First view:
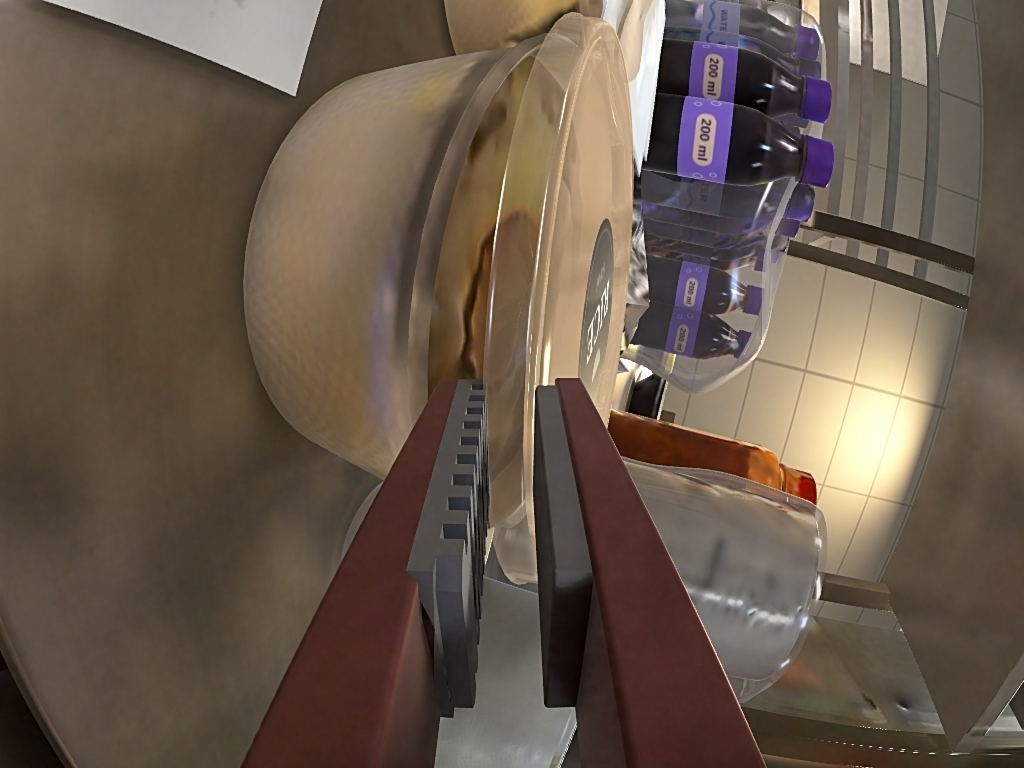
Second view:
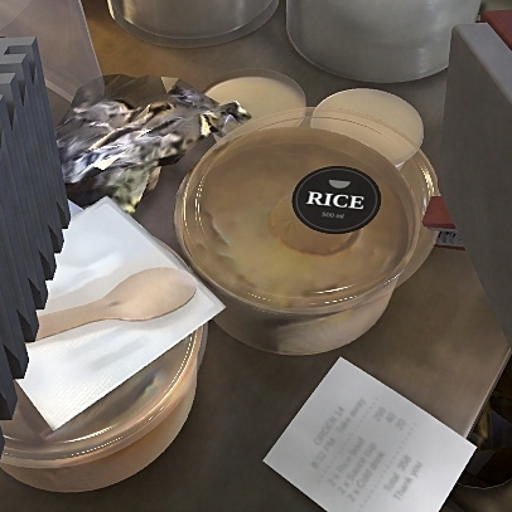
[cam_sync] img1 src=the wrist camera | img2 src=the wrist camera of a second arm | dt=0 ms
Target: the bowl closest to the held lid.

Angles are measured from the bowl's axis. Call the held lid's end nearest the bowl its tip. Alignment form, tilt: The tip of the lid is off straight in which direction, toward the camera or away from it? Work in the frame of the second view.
The tip is off straight by 2° away from the camera.

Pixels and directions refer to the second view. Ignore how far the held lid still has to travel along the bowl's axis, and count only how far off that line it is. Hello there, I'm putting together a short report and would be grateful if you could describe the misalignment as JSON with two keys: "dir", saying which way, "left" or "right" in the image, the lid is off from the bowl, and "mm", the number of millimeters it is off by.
{"dir": "right", "mm": 8.0}

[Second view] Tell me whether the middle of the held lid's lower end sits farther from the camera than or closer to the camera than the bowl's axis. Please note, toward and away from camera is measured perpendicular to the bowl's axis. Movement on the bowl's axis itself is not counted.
Closer

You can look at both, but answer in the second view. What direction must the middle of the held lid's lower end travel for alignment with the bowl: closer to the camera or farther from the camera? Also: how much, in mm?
3.2 mm farther

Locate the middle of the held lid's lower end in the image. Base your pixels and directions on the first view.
(581, 301)

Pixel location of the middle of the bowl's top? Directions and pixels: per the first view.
(554, 290)

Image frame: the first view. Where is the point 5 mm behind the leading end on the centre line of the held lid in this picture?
(599, 304)

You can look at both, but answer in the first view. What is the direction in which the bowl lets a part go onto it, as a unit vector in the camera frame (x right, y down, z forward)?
[-0.92, -0.23, 0.32]

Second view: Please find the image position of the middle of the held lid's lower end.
(309, 201)

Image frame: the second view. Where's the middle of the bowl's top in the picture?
(295, 208)

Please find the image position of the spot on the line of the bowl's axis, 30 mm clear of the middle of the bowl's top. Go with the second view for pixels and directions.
(296, 173)

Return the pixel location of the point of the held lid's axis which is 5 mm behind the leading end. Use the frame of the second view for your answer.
(308, 195)

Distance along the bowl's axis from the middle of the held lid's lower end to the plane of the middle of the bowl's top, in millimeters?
10.5 mm

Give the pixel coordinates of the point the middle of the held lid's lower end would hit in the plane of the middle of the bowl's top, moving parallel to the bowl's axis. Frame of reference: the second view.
(308, 213)

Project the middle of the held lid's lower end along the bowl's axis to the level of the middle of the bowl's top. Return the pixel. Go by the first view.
(545, 295)

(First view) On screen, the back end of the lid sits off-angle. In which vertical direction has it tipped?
Up
